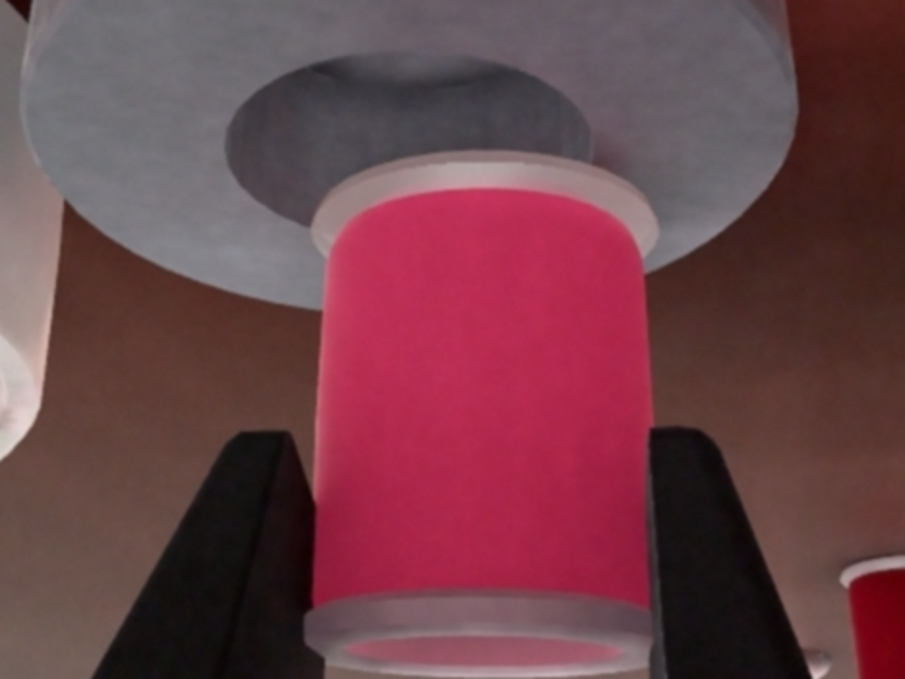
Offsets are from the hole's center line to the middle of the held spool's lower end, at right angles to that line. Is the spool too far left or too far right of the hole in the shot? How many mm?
Right, 5 mm
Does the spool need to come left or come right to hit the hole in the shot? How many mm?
Left, 5 mm
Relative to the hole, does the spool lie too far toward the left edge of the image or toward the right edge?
It lies too far toward the right edge.
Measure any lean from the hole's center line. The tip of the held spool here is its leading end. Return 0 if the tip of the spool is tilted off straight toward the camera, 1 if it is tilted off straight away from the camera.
0
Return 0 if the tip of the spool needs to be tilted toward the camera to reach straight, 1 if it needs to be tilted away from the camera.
1
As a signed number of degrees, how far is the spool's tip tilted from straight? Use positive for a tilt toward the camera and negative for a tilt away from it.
+5°
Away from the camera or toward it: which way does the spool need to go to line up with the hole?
toward
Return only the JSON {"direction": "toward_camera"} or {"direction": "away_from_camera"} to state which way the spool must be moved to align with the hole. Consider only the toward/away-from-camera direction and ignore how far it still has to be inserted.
{"direction": "toward_camera"}
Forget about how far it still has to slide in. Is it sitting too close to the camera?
No
